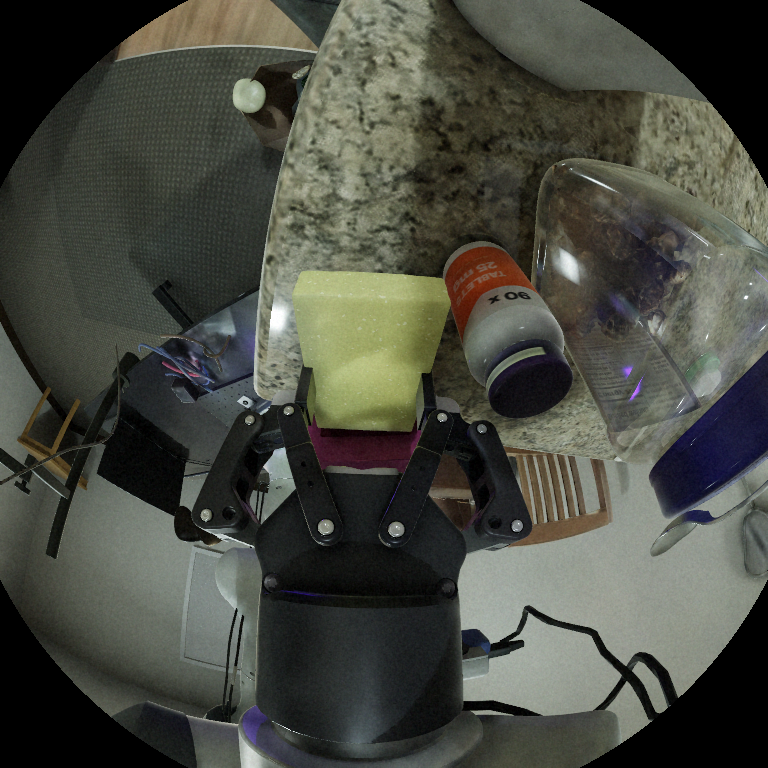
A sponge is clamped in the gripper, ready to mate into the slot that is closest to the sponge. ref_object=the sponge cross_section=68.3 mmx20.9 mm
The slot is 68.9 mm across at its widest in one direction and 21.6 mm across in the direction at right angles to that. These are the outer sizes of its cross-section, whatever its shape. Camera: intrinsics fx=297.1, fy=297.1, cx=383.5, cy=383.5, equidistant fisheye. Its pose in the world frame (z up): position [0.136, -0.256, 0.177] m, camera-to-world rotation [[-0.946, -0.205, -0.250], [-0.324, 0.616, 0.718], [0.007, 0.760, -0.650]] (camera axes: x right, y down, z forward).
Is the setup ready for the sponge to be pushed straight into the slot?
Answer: Not yet. Tilt the sponge's rear end 7° left and 5° to the far side, pivoting on its leading end. Move the sponge 1.8 mm to the far side. Then push it straight in.
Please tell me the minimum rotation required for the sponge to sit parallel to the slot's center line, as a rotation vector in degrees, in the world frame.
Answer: [3, 1, 7]
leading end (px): x=364, y=418
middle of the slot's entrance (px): x=365, y=424
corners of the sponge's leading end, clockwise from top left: x=320, y=404, x=410, y=408, x=411, y=432, x=317, y=428
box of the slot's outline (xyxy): [319, 410, 412, 437]
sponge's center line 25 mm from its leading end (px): x=365, y=399
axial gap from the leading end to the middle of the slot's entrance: 10.1 mm
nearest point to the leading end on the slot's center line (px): x=364, y=416
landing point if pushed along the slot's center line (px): x=366, y=426
